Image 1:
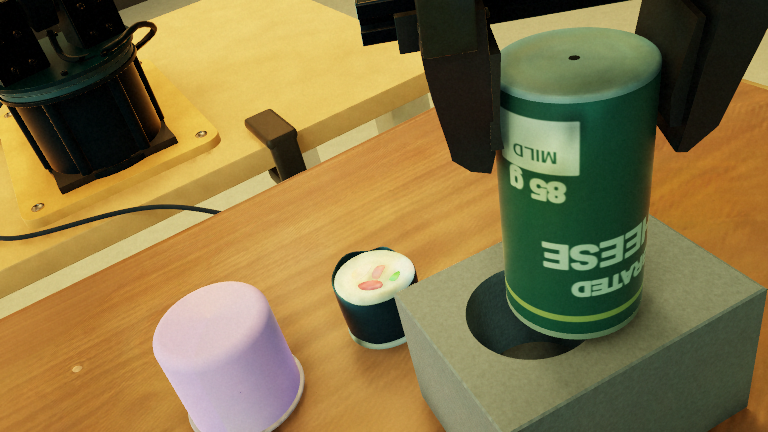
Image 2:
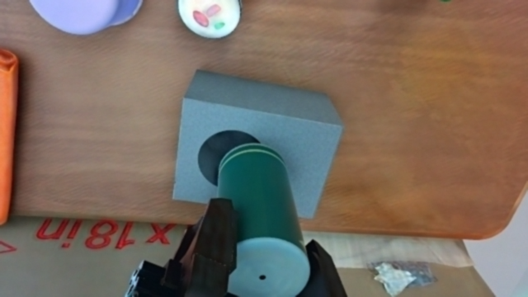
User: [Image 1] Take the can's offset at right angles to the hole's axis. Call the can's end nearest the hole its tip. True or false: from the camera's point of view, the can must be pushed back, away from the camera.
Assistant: False
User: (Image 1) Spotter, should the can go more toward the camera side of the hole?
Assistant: Yes
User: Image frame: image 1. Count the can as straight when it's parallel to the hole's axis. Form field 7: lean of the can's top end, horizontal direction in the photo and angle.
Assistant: Right, 3°
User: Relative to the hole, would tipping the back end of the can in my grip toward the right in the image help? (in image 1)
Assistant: No
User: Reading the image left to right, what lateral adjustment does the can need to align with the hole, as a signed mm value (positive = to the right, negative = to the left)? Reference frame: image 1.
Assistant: -12.8 mm
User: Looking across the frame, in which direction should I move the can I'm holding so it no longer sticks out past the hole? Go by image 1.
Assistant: To the left.
